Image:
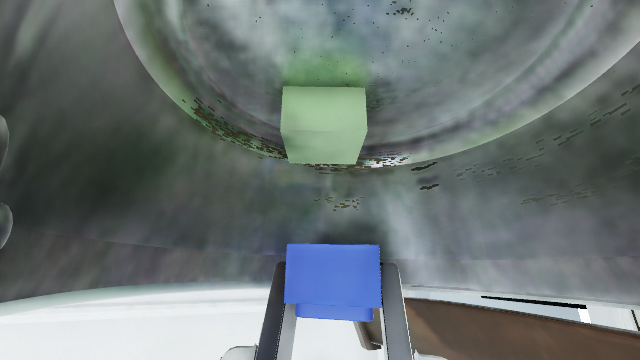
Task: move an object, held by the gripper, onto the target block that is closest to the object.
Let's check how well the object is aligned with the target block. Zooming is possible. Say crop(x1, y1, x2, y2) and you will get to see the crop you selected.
crop(220, 50, 490, 320)
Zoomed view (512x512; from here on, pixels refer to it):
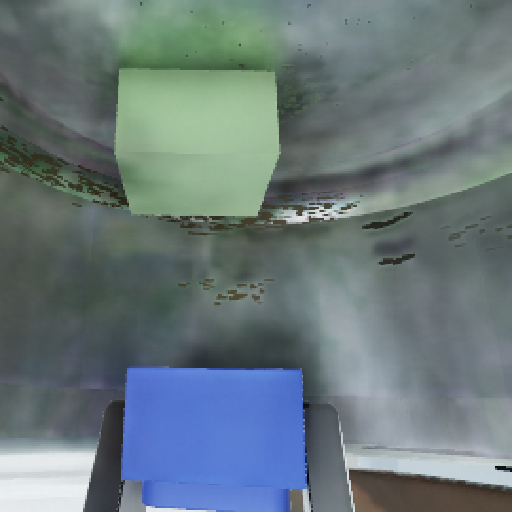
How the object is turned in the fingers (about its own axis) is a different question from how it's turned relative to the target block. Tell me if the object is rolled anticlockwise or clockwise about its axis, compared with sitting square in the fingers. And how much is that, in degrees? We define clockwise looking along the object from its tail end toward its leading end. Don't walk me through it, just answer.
Anticlockwise, 2 deg
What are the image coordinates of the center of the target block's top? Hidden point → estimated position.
(195, 189)
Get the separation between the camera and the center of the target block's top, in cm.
10.8 cm
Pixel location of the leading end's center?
(221, 371)
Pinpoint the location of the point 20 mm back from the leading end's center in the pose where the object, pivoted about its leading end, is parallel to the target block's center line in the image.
(223, 476)
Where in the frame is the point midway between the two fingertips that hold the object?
(221, 418)
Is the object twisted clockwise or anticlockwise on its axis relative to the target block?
Anticlockwise
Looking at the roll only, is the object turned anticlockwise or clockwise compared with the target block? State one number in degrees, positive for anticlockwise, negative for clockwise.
11
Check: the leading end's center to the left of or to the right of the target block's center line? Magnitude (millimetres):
Right, 5 mm
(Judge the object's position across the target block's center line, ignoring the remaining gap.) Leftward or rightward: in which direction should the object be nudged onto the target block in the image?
Leftward
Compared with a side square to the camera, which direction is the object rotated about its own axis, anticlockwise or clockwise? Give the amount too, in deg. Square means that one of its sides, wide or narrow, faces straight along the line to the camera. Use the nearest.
Anticlockwise, 7 deg
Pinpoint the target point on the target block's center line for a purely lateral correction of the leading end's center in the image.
(194, 367)
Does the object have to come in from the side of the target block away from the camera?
Yes
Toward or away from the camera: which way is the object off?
Away from the camera
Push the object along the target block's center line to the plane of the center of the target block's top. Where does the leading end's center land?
(219, 204)
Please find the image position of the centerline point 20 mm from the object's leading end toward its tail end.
(221, 475)
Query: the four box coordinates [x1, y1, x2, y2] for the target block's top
[113, 151, 281, 218]
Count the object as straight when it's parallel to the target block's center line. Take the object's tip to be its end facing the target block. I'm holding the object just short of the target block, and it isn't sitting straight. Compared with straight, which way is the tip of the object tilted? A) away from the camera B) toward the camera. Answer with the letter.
B
